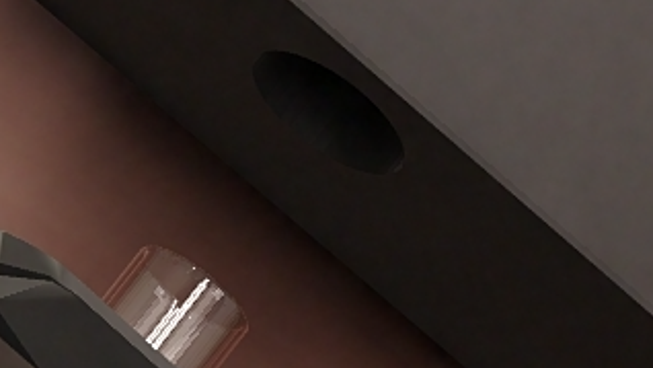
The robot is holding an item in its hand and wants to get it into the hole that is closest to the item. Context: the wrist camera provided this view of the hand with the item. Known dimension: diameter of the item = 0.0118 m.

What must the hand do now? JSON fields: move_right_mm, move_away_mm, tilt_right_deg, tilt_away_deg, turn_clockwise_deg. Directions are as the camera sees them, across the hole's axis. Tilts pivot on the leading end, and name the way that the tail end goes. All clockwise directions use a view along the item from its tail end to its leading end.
{"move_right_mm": -0.1, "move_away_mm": 0.2, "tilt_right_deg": 1, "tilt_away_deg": 0, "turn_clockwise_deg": 0}
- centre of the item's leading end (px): [194, 289]
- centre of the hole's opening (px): [327, 113]
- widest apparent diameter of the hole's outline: 182 px
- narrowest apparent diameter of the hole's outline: 73 px
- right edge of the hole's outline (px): [400, 168]
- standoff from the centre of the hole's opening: 0.0210 m
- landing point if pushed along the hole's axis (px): [328, 113]
